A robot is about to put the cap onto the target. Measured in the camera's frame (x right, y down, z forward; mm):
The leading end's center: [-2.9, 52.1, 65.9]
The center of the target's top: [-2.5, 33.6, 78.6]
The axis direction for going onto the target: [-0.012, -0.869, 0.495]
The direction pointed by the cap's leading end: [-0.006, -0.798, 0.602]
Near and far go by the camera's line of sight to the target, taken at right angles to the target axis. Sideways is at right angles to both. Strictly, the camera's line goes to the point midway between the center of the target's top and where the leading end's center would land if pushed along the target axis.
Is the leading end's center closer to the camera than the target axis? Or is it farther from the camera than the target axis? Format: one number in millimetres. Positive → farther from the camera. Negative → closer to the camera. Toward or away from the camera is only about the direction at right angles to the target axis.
-1.9

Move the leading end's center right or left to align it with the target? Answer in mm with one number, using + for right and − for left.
+0.8

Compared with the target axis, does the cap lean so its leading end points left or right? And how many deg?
0.6° right

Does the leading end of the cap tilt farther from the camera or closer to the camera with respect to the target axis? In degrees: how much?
7.4° farther
